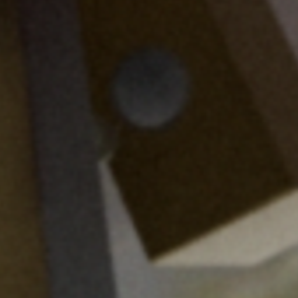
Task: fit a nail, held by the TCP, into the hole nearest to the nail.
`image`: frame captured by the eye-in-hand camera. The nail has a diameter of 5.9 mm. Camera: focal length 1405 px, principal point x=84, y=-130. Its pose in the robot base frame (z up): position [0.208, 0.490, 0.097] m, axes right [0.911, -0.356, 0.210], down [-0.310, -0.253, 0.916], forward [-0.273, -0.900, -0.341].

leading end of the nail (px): x=95, y=142
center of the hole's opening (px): x=150, y=89
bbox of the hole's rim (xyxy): [116, 52, 185, 126]
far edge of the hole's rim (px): x=117, y=79
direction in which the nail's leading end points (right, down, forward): [0.34, 0.53, 0.77]
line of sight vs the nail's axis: 30°
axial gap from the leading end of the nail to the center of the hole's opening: 12.6 mm
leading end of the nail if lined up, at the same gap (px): x=117, y=77
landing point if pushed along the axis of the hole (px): x=130, y=149
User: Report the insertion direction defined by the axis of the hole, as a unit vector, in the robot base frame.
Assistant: [0.00, -1.00, 0.00]
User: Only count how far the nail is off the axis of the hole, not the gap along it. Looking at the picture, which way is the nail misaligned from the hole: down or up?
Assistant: Down
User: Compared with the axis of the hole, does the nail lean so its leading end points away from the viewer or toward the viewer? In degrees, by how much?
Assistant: Hard to tell from this view: somewhere between 38° toward and 15° away. A closer look or another angle would help.
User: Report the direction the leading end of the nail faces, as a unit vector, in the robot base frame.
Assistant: [-0.06, -0.95, 0.30]
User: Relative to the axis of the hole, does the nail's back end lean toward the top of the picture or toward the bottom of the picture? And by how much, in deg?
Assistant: Hard to tell from this view: probably between 26° up and 27° down. A closer look or another angle would help.
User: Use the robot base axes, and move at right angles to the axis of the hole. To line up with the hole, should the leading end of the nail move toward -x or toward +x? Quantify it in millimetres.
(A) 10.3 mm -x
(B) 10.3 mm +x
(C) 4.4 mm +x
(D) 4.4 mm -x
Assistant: C
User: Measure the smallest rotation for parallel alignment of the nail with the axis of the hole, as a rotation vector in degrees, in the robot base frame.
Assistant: [17, 0, 4]
